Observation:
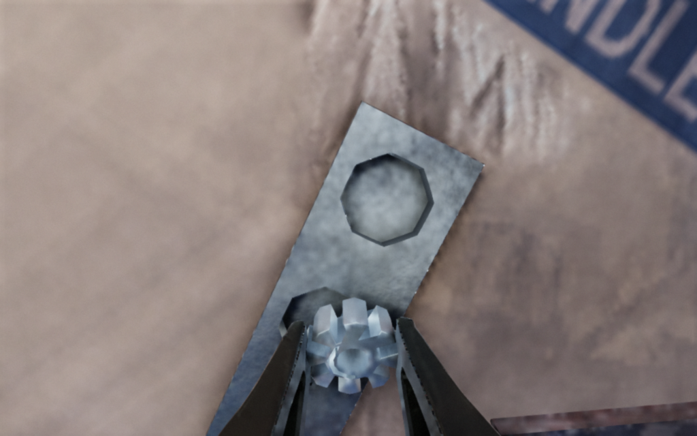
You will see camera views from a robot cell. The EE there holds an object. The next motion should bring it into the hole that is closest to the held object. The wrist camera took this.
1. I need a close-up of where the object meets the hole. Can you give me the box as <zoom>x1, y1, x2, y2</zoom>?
<zoom>230, 186, 480, 436</zoom>
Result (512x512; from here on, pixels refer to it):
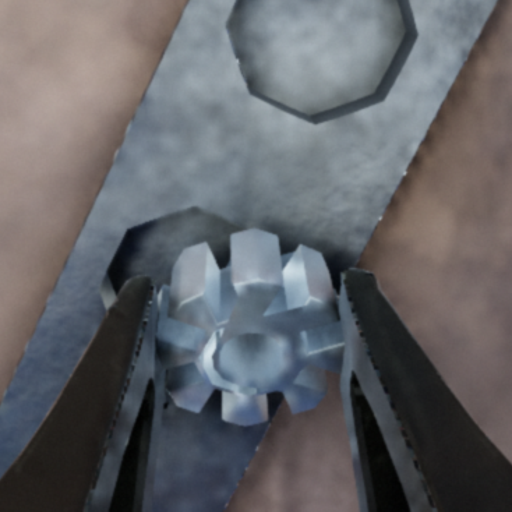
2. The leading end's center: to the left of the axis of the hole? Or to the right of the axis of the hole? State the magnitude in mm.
10 mm right
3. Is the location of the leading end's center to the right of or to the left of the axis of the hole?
right
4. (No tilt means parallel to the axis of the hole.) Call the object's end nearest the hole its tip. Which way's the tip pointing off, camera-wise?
Toward the camera.
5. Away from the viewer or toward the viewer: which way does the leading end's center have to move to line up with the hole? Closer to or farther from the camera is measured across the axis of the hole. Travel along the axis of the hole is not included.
away
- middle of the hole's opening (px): (190, 293)
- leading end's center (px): (248, 300)
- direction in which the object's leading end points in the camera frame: [-0.03, -0.39, 0.92]
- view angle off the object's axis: 45 degrees
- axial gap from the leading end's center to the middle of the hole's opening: 5 mm
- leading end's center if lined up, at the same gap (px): (189, 308)
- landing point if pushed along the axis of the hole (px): (247, 286)
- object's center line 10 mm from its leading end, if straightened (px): (250, 335)
